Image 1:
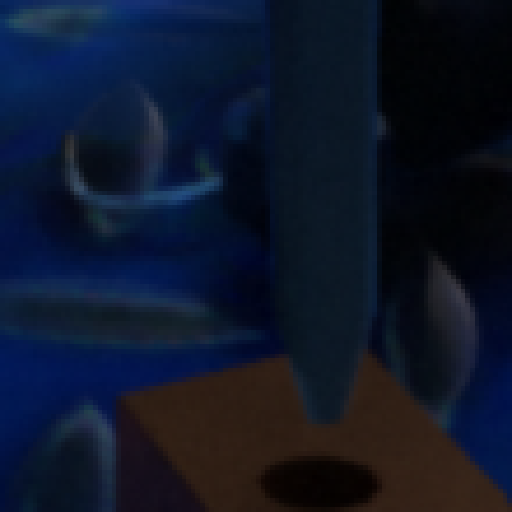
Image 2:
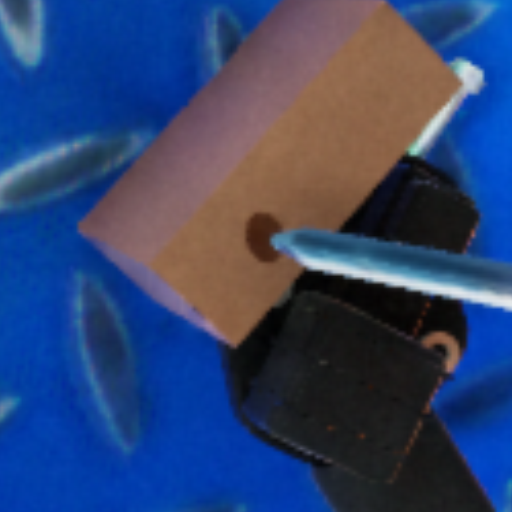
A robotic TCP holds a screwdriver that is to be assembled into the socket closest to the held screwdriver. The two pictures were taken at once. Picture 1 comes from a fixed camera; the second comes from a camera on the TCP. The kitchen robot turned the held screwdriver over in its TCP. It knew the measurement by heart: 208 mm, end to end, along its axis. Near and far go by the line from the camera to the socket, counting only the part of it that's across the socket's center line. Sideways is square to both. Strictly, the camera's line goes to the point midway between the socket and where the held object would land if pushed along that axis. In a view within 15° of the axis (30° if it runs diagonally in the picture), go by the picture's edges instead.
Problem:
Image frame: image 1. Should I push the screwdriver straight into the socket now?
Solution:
No. Tilt the screwdriver's tail end 4° right and 11° away from the camera, pivoting on its leading end. Then push it straight in.
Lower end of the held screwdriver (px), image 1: (326, 415)
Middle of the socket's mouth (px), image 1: (319, 483)
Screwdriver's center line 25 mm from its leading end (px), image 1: (314, 88)
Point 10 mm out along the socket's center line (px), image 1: (326, 344)
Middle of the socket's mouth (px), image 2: (265, 237)
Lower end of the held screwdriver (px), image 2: (277, 241)
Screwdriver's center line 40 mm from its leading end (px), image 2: (455, 284)
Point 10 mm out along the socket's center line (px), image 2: (290, 247)
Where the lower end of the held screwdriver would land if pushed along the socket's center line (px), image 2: (265, 236)
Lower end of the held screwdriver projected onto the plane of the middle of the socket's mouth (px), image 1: (323, 483)
